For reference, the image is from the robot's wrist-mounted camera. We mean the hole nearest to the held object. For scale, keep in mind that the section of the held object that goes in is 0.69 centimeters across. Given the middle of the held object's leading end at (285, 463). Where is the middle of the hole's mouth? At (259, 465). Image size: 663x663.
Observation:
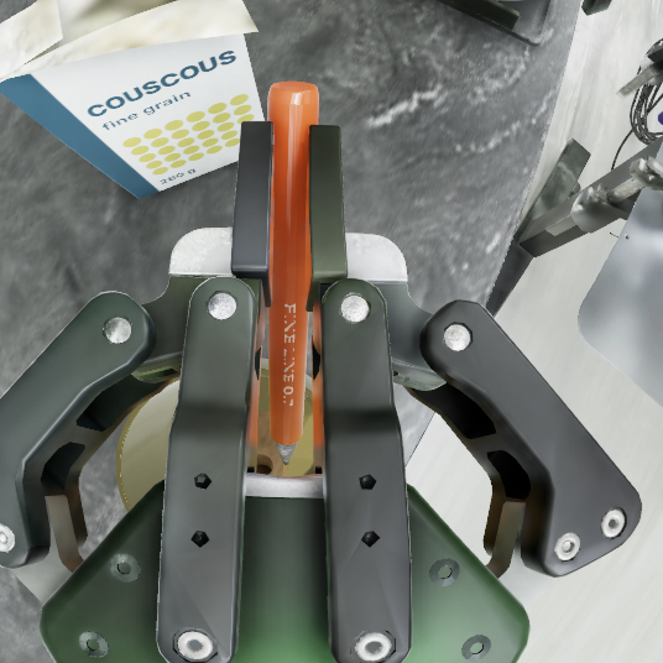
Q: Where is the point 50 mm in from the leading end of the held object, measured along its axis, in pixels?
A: (286, 385)
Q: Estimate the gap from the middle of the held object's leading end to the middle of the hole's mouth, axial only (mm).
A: 23.2 mm
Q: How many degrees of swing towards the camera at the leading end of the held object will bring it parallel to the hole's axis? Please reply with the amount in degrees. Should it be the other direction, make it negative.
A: -9
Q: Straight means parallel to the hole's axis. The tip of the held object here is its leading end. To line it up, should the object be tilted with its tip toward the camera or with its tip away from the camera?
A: Tilt it 9° with its tip away from the camera.
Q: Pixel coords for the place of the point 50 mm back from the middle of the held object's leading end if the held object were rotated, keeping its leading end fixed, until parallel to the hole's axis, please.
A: (285, 404)
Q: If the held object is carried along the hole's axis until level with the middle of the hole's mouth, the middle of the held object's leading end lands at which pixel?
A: (285, 483)
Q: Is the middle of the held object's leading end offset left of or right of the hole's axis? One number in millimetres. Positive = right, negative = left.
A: 11.0
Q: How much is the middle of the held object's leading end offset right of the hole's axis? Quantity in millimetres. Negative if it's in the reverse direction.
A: 11.0
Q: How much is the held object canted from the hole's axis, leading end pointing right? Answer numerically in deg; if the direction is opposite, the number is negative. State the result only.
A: -1
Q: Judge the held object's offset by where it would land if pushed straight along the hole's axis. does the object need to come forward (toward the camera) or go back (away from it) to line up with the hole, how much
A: back, 9.6 mm
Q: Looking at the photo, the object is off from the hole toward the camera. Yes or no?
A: Yes
